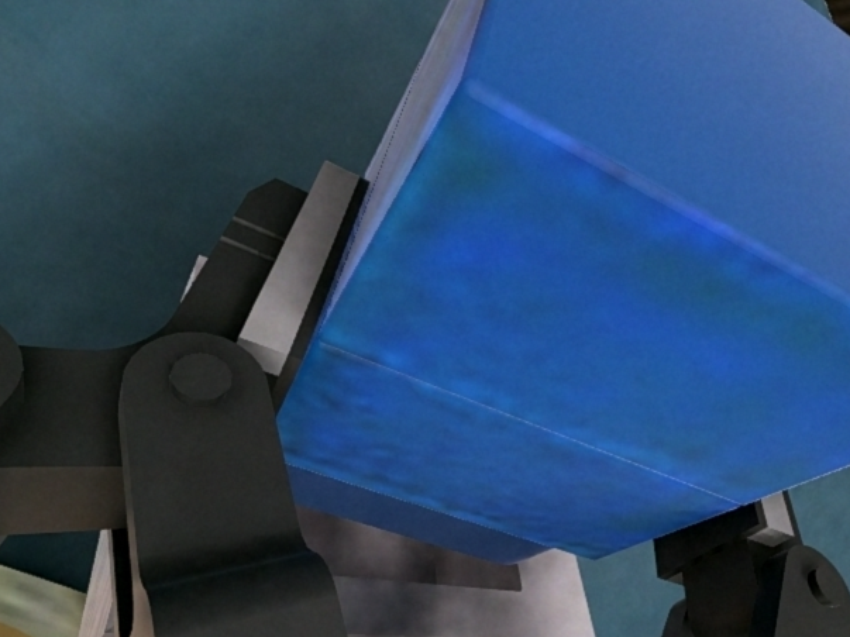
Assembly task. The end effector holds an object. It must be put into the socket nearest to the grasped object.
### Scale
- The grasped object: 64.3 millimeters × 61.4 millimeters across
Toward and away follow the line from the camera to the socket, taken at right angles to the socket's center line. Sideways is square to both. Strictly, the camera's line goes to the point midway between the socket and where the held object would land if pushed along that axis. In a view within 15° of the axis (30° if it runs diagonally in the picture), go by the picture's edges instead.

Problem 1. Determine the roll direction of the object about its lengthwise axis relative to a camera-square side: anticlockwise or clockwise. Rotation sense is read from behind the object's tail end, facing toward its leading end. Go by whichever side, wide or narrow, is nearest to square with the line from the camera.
anticlockwise
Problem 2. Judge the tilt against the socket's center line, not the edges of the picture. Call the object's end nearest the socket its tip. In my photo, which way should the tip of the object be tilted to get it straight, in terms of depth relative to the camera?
Toward the camera
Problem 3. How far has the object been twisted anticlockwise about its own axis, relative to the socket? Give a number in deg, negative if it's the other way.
-11
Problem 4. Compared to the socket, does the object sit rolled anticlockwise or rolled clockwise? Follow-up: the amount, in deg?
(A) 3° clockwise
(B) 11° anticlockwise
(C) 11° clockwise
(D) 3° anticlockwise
C
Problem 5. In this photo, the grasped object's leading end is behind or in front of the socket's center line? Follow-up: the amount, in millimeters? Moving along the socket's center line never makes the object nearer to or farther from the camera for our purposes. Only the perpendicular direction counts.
behind, 1.1 mm
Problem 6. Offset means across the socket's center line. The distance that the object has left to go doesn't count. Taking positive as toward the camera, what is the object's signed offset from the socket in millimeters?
-1.1 mm
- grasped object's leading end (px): (429, 404)
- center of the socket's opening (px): (390, 452)
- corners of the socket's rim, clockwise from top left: (263, 320), (485, 384), (522, 591), (231, 566)
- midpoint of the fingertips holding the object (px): (526, 306)
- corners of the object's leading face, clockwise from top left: (335, 251), (554, 347), (533, 574), (241, 490)
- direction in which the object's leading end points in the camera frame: [-0.48, 0.46, 0.74]
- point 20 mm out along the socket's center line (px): (430, 405)
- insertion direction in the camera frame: [-0.56, 0.62, 0.56]
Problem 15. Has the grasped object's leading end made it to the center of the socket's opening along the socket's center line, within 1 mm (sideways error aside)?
no
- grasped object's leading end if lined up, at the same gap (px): (428, 408)
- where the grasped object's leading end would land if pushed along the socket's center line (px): (391, 449)
